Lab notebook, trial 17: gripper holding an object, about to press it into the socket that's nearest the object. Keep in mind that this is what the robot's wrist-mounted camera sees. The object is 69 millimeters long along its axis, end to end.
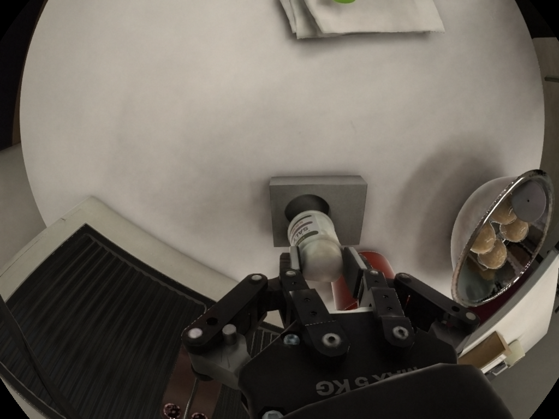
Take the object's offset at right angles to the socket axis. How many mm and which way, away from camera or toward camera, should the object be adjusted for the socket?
14.1 mm toward the camera.

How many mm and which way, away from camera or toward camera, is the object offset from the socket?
14.1 mm away from the camera.

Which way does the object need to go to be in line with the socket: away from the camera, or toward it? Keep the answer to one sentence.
It needs to go toward the camera.

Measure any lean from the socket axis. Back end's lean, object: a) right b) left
a

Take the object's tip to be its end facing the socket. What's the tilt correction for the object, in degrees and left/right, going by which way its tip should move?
5° right

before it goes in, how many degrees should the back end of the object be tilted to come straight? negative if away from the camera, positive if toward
-8°

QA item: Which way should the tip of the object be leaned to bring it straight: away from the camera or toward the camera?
The tip should be leaned 8° toward the camera.
